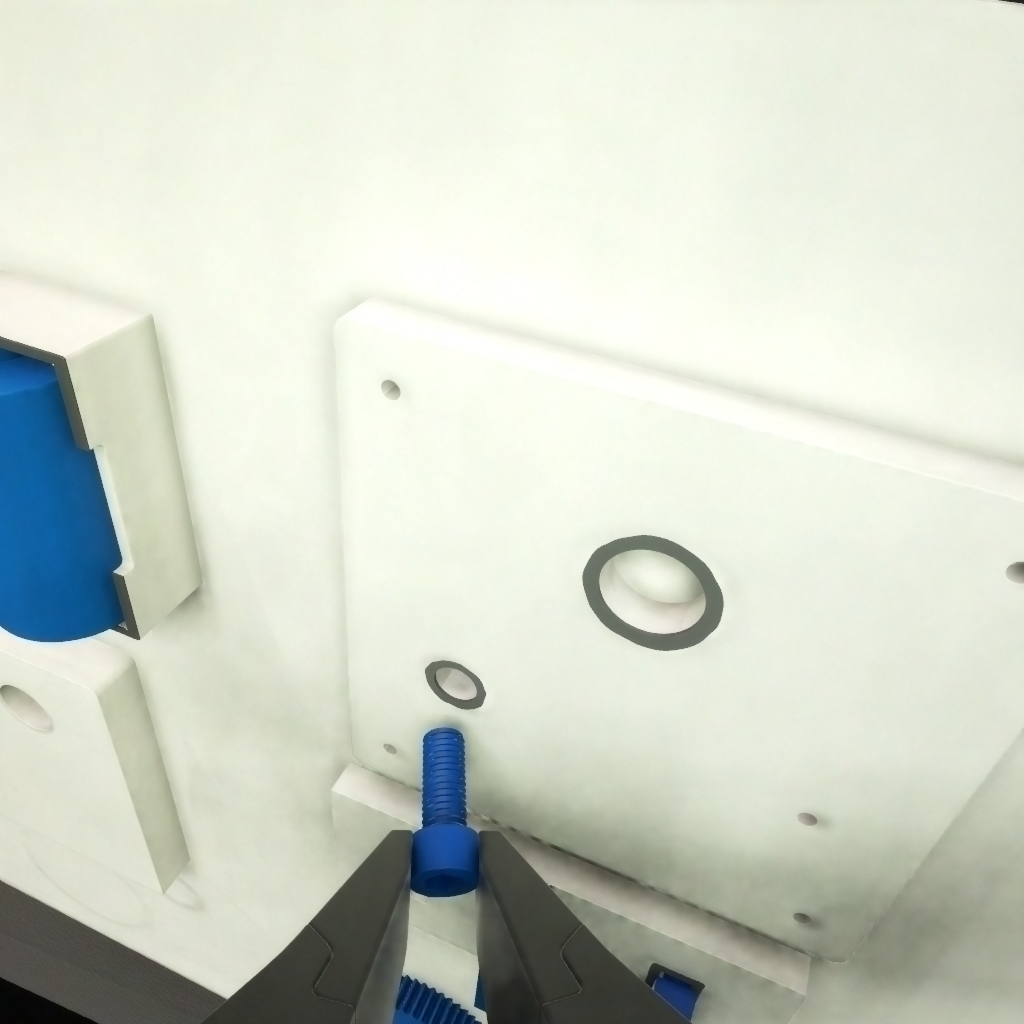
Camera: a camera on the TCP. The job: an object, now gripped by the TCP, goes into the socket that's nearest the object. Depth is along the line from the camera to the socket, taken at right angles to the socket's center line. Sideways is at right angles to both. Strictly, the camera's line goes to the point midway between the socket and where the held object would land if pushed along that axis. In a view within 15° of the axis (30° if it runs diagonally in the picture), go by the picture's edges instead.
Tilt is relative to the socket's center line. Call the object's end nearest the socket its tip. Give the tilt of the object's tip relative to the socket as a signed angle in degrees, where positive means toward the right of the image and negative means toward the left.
-27.0°
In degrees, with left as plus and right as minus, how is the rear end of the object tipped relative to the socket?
-27.0°
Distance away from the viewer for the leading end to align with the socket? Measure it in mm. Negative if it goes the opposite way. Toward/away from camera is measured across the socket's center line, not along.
-9.4
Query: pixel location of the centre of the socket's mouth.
(455, 685)
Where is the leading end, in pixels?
(443, 738)
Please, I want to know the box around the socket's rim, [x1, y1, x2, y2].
[434, 667, 476, 702]
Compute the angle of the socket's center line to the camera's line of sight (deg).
53.0°
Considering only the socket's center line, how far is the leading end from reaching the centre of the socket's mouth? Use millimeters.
5.4 mm
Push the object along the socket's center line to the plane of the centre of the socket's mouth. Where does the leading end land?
(455, 718)
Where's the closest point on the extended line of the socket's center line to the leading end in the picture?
(443, 704)
